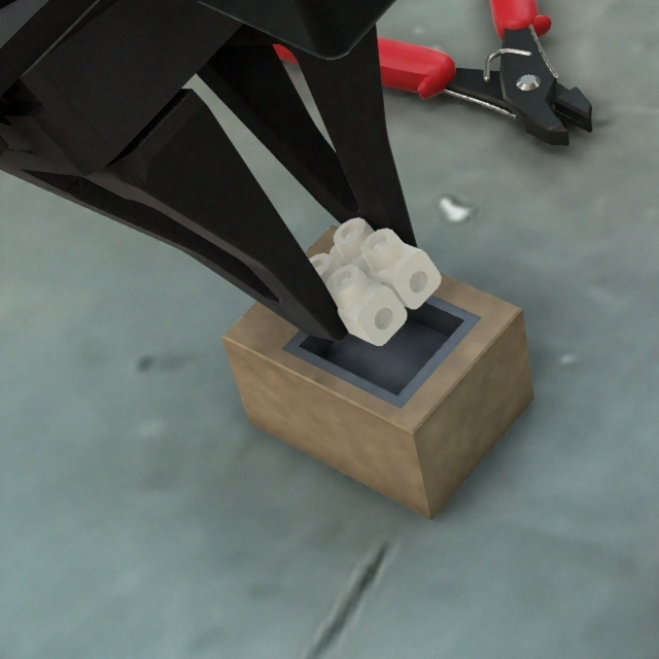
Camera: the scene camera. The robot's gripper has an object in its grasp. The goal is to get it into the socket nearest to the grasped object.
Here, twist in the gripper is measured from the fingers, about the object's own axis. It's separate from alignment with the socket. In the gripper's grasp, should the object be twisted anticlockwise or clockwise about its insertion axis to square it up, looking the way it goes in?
Anticlockwise

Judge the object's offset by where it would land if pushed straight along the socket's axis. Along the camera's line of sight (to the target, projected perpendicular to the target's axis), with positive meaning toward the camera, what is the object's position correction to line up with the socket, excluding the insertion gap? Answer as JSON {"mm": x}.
{"mm": 1}

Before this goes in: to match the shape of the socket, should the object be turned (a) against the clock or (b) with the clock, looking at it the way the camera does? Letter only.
a

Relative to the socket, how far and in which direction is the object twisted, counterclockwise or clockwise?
It's twisted 10° clockwise.

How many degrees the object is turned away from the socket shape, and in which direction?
10° clockwise

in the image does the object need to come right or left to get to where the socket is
left

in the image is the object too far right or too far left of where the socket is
too far right

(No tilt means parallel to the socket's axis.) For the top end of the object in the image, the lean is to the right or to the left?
left

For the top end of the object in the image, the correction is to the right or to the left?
right

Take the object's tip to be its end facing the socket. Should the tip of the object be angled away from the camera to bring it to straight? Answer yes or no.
yes

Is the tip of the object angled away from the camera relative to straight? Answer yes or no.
no
